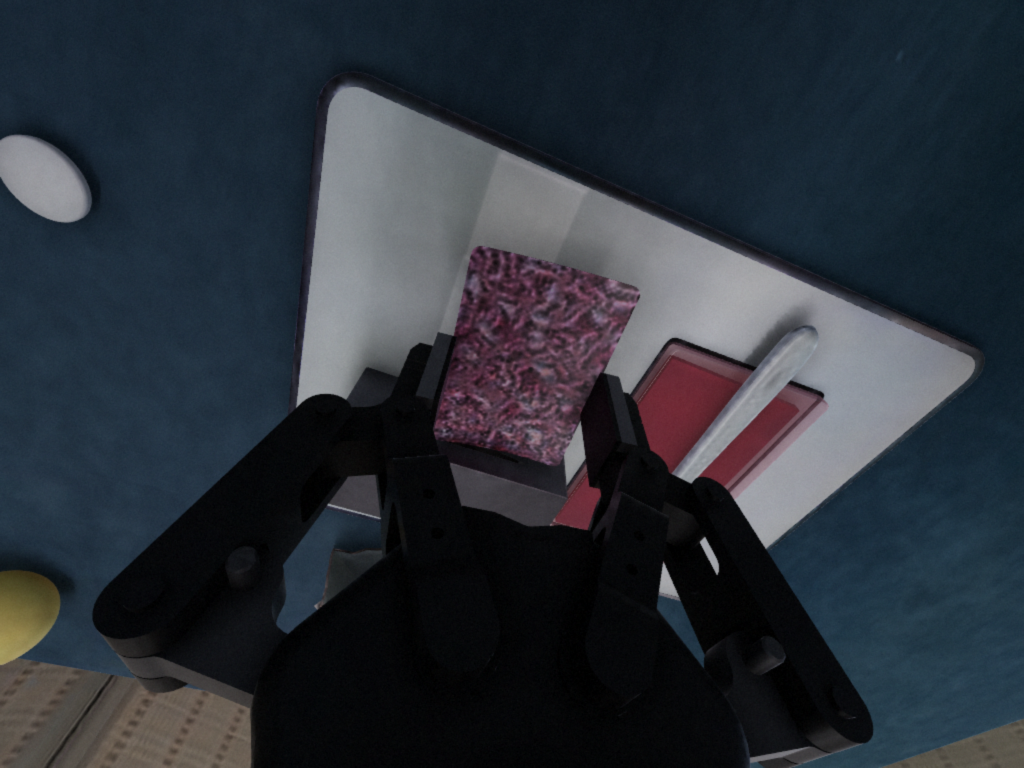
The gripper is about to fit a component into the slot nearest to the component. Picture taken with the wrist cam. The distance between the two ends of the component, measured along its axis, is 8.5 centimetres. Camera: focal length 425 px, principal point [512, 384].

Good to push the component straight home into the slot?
Not yet. Swing the component's back end 5° right and 3° away from the camera, pivoting on its leading end. Shift the component 17.3 mm left. Then guide it straight in.

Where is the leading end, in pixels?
[496, 451]

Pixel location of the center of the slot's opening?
[456, 440]

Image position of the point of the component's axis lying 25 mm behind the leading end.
[511, 408]

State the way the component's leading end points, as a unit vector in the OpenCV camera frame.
[-0.26, 0.77, 0.58]

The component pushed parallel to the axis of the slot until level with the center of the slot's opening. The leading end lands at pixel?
[493, 457]
